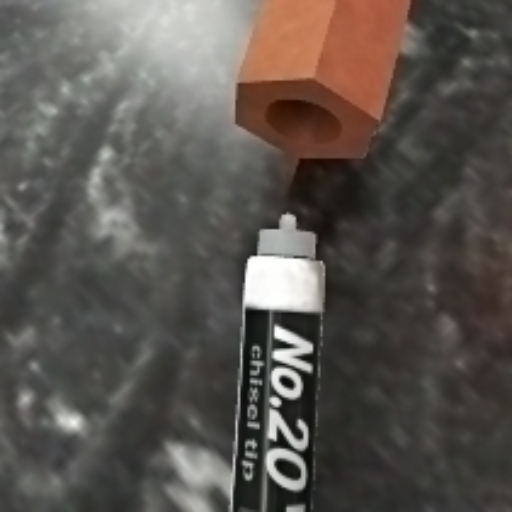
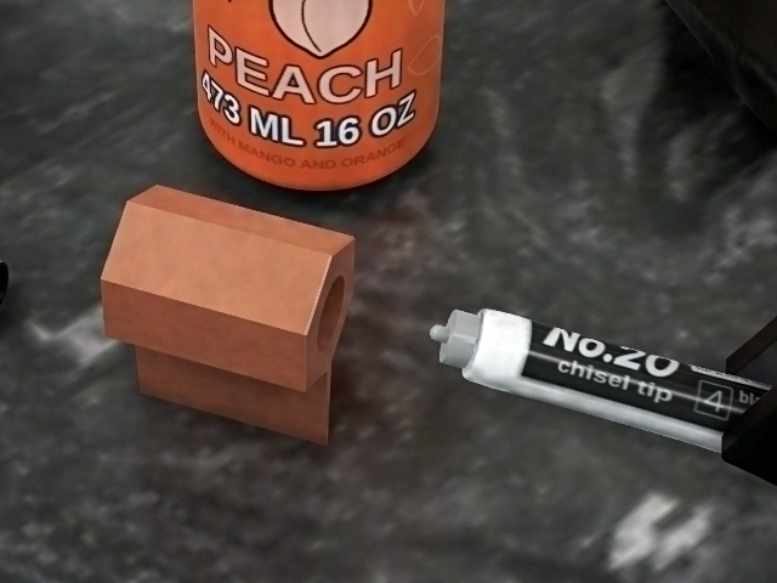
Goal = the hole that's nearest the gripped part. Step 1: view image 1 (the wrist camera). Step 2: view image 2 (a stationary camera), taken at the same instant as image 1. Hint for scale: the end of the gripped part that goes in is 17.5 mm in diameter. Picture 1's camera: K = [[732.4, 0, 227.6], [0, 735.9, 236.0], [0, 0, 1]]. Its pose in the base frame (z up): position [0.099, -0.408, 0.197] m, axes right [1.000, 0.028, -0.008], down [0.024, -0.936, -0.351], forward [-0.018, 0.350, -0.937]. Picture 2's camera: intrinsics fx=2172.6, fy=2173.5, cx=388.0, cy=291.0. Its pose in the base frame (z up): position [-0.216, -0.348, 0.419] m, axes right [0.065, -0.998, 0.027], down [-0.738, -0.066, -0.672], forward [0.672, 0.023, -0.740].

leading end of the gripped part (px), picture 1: (288, 213)
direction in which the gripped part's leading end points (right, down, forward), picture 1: [0.07, -0.99, 0.10]

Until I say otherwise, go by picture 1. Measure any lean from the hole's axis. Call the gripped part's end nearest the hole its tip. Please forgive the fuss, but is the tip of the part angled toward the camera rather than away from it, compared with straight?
Yes

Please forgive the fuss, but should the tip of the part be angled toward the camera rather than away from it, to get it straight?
No
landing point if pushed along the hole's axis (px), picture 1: (314, 124)
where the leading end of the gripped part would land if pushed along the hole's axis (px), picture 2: (334, 305)
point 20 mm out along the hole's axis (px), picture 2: (413, 336)
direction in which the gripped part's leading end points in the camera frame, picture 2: [-0.95, -0.27, -0.14]
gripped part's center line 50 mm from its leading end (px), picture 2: (636, 388)

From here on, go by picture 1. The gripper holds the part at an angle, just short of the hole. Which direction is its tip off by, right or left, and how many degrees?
Left, 13 degrees

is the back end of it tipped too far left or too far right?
right
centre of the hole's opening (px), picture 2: (330, 314)
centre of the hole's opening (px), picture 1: (302, 122)
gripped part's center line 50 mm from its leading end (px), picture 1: (275, 445)
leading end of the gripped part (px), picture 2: (430, 331)

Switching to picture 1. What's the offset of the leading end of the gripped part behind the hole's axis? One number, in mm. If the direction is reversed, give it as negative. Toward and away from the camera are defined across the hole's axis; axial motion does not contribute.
-0.3
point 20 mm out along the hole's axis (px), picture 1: (280, 198)
